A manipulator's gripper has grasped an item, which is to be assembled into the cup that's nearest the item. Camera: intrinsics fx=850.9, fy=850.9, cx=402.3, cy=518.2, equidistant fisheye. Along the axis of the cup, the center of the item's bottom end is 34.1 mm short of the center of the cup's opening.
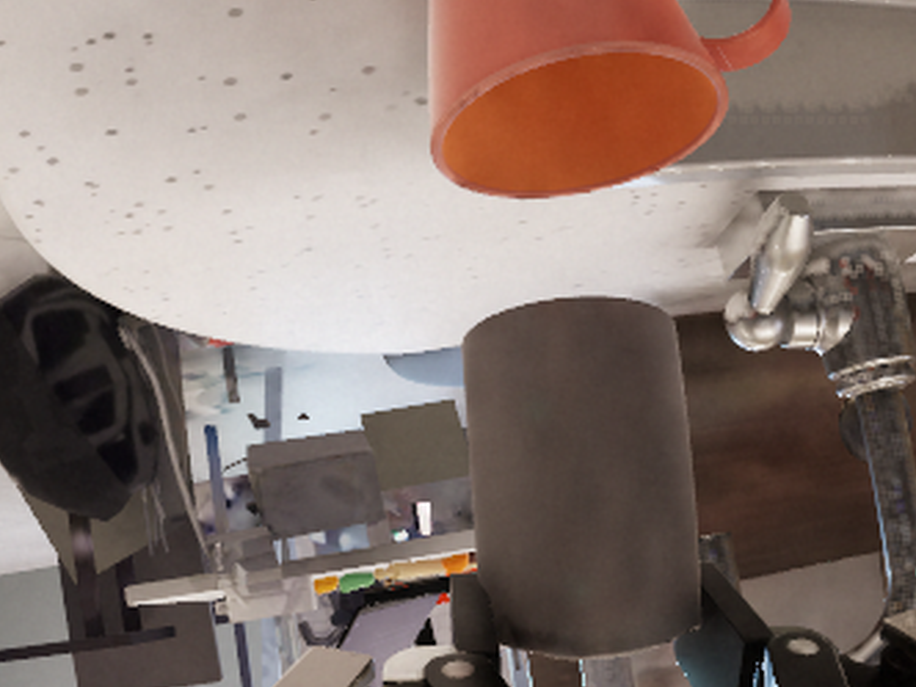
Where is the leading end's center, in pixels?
(568, 335)
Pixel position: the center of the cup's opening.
(582, 133)
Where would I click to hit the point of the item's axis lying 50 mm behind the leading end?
(590, 587)
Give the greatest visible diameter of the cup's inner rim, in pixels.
281 px
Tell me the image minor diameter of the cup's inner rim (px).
131 px
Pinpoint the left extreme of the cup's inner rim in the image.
(445, 165)
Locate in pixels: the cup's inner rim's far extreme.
(592, 189)
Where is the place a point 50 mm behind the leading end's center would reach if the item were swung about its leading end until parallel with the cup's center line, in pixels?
(615, 584)
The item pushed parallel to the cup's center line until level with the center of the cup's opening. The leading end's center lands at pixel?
(533, 184)
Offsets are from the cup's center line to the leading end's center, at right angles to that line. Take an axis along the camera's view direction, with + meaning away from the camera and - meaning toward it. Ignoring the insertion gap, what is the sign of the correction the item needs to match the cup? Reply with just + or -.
-
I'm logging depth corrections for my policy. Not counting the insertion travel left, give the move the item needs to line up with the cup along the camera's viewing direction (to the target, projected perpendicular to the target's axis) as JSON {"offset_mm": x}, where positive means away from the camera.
{"offset_mm": -17.9}
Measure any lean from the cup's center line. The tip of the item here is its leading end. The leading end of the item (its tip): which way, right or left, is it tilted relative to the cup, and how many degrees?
Right, 5°
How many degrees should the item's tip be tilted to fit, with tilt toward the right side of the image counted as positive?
-5°
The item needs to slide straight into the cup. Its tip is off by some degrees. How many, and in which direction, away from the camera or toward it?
5 degrees, away from the camera.
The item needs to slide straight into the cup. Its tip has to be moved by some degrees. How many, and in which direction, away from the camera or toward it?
5 degrees, toward the camera.
